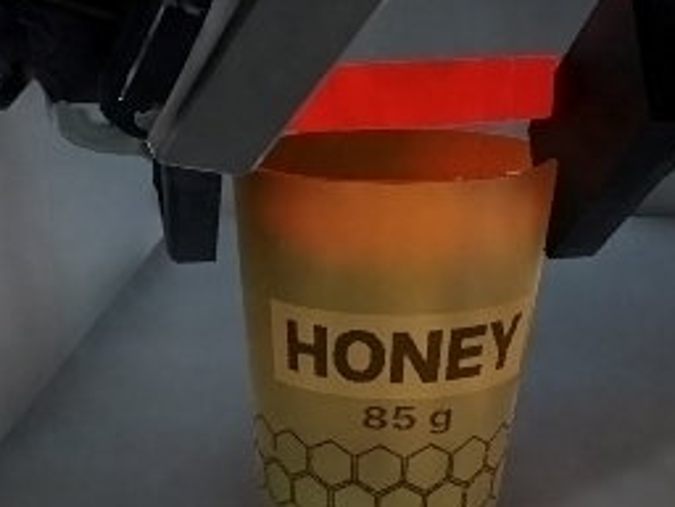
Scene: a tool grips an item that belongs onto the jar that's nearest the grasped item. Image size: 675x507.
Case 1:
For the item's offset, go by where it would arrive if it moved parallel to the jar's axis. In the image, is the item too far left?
Yes
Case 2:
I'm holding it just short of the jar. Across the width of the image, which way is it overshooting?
To the left.
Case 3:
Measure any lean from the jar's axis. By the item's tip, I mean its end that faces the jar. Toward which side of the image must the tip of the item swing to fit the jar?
Left
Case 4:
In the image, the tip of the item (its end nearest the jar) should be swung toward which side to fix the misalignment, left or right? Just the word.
left
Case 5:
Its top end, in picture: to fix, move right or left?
right
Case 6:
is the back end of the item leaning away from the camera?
yes
